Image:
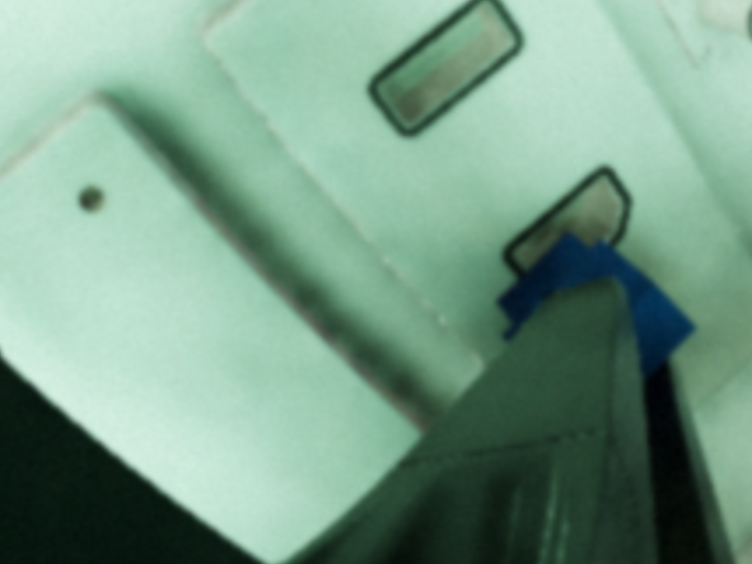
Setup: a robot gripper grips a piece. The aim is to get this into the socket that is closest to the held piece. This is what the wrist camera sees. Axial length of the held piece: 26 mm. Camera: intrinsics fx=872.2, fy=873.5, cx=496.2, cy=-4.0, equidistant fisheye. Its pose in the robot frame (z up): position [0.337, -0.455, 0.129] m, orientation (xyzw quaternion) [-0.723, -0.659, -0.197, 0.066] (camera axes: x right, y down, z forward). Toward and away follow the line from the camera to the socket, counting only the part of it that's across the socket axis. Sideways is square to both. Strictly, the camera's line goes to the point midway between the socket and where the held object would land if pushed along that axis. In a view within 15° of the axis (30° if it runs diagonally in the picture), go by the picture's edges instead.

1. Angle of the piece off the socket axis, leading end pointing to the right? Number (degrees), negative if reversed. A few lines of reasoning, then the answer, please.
Leading end at (546, 279)
10 mm back along its center line: (572, 307)
If it were straight, that would be at (573, 307)
The difference has a component of 0.4 px to the left
At about 6.52 px/mm, that's 0.4 / 6.52 = 0.1 mm
Its back end leans asin(0.1 / 10) = 1° that way, so its leading end points to the right
=> 1
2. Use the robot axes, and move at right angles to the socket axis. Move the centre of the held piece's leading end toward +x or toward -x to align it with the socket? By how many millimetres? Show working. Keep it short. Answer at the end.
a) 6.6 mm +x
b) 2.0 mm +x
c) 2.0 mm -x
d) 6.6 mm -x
Move to the right ≈ 8.3 mm, along [-0.61, 0.79, 0.00]
Move away from the viewer ≈ -2.0 mm, along [0.79, 0.61, 0.00]
x: 8.3 × -0.61 + -2.0 × 0.79 = -6.6 mm
=> d
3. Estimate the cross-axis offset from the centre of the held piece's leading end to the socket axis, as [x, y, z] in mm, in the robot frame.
[-6.6, 5.4, 0.0]
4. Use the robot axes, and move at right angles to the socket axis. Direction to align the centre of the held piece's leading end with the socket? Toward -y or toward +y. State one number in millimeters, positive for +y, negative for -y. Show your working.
Move to the right ≈ 8.3 mm, along [-0.61, 0.79, 0.00]
Move away from the viewer ≈ -2.0 mm, along [0.79, 0.61, 0.00]
y: 8.3 × 0.79 + -2.0 × 0.61 = 5.3 mm
=> 5.3
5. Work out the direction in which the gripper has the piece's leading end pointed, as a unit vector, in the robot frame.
[0.00, 0.01, -1.00]
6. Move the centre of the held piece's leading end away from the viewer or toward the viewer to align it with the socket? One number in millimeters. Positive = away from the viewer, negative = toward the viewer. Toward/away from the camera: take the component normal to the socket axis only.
-2.0
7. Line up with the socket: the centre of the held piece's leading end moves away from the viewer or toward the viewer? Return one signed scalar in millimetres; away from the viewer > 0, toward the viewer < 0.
-2.0
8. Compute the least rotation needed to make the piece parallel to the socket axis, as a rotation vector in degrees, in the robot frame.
[-1, 0, 0]
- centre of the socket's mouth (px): (574, 235)
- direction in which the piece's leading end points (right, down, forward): [-0.36, -0.16, 0.92]
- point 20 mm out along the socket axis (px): (636, 290)
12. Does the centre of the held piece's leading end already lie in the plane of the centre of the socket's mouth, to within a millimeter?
yes
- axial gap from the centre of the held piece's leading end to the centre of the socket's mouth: 0.2 mm
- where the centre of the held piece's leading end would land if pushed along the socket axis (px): (545, 278)
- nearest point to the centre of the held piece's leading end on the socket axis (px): (575, 236)
